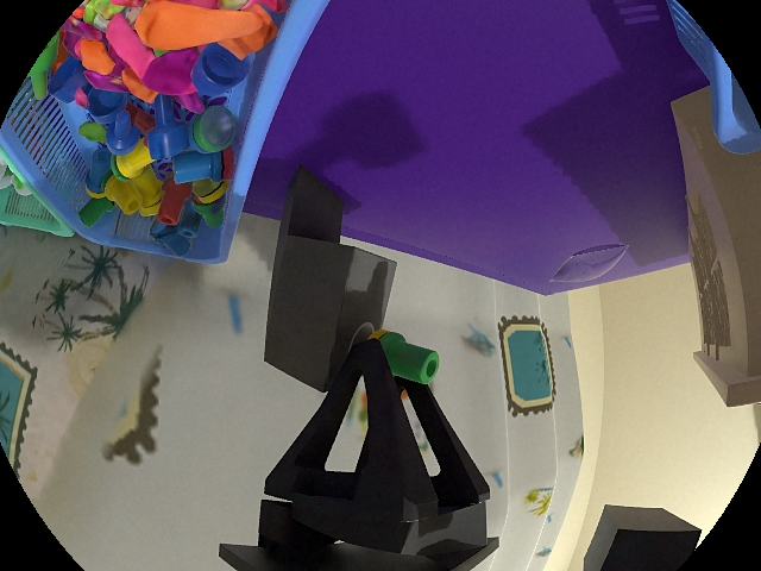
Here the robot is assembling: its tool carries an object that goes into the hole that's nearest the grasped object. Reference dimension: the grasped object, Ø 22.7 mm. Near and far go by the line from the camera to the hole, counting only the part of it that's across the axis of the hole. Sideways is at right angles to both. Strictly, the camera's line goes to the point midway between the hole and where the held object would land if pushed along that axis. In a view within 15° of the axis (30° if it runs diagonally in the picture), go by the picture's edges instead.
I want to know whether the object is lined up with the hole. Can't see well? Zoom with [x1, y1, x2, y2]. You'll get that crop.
[310, 250, 480, 420]
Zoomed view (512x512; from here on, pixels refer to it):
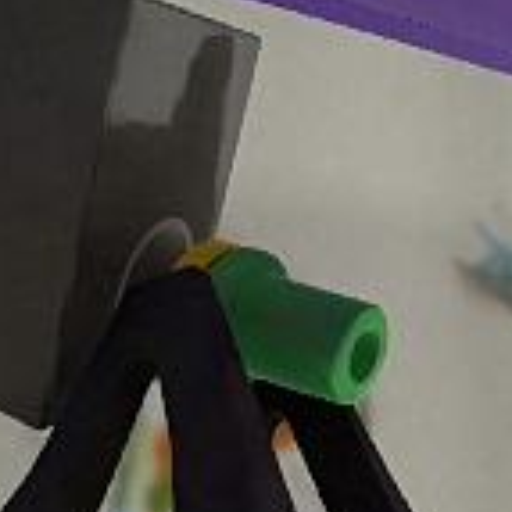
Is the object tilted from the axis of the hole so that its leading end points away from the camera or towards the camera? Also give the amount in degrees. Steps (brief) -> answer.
If it were straight, the object would be seen about 68° from end-on
It's seen about 52° from end-on
Its back end leans 68 - 52 = 16° towards the camera, so its leading end points away from the camera
Final answer: 16 degrees away
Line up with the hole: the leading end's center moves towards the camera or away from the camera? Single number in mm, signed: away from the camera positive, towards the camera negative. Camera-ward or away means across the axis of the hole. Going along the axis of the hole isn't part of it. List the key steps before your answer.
Leading end at (201, 305), hole at (155, 289)
Gap along the axis ≈ 11.8 mm
Pushed straight in, it lands at (141, 283)
Its miss has a component of 15.1 px towards the camera
Scale that way ≈ 2.5 px/mm
Offset = 15.1 / 2.5 = 6.0 mm
Final answer: 6.0
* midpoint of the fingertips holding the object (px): (221, 307)
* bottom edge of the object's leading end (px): (179, 369)
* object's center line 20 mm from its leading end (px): (301, 336)
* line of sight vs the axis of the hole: 65 degrees
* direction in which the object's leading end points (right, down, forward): [-0.75, -0.10, 0.65]
